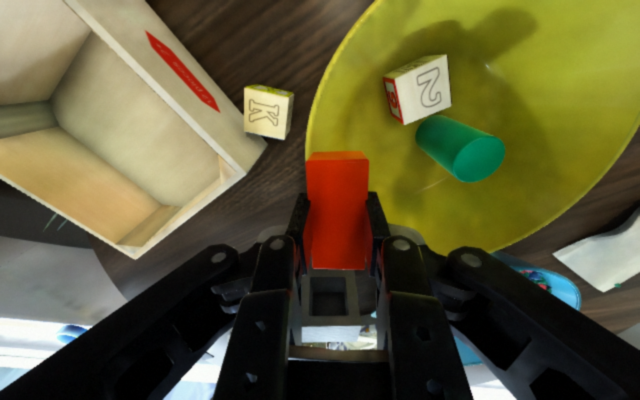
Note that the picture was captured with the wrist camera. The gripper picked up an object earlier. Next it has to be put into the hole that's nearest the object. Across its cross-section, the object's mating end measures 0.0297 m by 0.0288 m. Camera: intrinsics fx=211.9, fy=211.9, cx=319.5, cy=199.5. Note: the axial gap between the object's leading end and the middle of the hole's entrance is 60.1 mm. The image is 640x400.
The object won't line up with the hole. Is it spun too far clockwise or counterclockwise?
It's spun 4° too far clockwise.
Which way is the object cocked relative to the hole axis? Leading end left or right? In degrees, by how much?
0 degrees
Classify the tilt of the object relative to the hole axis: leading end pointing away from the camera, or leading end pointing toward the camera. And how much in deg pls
Toward, 23 degrees
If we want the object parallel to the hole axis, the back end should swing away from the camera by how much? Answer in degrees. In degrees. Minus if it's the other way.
-23
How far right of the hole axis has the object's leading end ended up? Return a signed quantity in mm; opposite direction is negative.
+7.6
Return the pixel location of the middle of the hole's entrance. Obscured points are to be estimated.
(328, 295)
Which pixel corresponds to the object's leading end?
(338, 254)
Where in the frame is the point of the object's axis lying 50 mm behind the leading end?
(337, 173)
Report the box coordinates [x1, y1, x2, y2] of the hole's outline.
[308, 276, 348, 316]
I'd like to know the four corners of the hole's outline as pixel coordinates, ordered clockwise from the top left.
(310, 277), (345, 276), (348, 315), (308, 316)
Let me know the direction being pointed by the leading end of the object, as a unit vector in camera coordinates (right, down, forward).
[0.04, 0.93, 0.35]
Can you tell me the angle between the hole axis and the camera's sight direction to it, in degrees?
22 degrees
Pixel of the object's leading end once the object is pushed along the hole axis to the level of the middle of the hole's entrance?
(337, 295)
